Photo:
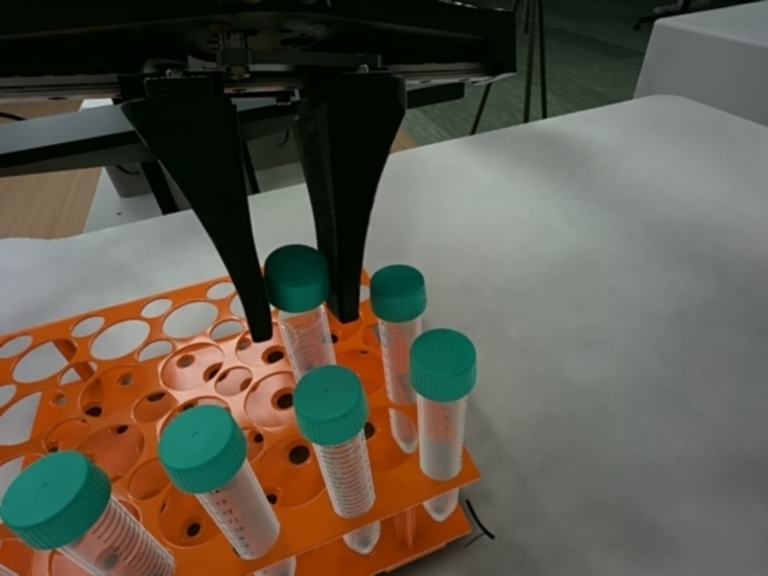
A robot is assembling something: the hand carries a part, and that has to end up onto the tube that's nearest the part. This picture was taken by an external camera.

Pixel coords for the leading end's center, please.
[296, 288]
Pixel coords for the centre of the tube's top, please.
[301, 314]
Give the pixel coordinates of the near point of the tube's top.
[305, 331]
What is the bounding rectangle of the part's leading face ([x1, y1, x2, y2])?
[263, 265, 329, 313]
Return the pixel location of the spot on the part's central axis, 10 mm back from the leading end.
[296, 267]
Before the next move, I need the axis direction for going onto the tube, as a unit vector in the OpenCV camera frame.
[0.07, 0.76, 0.65]
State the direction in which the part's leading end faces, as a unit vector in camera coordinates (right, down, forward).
[-0.12, 0.66, 0.74]
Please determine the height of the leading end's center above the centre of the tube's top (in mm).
9 mm
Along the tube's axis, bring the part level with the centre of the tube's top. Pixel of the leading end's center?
[302, 309]
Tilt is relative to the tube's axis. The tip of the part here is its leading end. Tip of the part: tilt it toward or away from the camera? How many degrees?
Toward, 10°
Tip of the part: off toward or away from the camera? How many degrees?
Away, 10°
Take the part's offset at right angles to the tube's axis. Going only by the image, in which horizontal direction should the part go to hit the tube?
Leftward
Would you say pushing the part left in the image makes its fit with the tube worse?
No
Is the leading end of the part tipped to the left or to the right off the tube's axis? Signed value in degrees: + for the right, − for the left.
-8
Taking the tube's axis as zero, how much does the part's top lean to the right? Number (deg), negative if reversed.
8
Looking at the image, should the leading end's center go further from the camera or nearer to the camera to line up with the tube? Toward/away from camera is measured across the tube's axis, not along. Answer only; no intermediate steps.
Nearer
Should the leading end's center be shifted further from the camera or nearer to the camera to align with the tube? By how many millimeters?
Nearer, 3 mm
